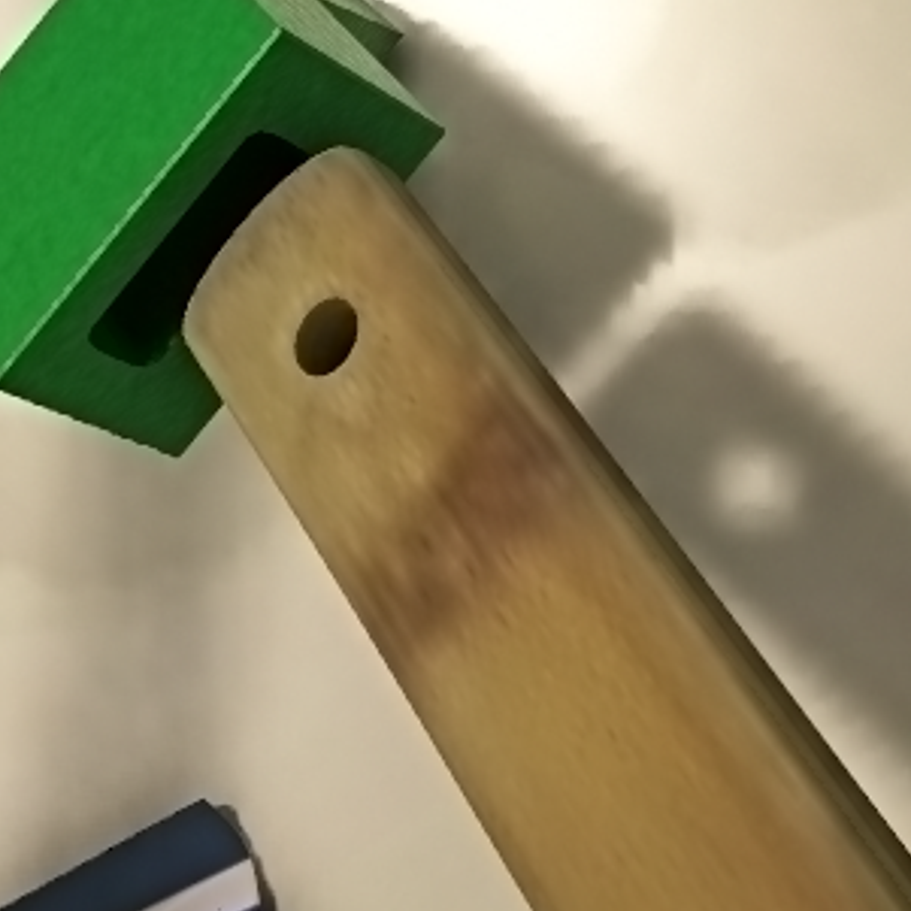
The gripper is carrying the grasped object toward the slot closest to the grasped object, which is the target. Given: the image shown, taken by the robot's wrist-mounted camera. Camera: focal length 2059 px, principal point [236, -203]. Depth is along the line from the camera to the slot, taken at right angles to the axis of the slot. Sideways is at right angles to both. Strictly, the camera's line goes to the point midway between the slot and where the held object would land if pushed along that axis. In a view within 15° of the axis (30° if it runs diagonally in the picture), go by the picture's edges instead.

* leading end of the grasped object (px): [268, 230]
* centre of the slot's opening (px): [203, 251]
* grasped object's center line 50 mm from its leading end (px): [526, 605]
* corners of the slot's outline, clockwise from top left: [257, 123], [323, 161], [150, 373], [78, 343]
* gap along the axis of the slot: 2.6 mm
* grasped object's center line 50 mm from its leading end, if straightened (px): [576, 606]
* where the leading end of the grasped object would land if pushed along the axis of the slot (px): [255, 214]
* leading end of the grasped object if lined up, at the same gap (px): [215, 267]

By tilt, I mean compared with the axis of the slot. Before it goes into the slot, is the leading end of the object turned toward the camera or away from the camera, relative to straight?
away

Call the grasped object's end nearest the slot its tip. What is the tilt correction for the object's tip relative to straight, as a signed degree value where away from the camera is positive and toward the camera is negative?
-5°

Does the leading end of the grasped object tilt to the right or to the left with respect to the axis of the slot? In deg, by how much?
right, 4°

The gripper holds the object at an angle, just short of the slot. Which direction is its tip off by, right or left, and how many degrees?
Right, 4 degrees
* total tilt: 6°
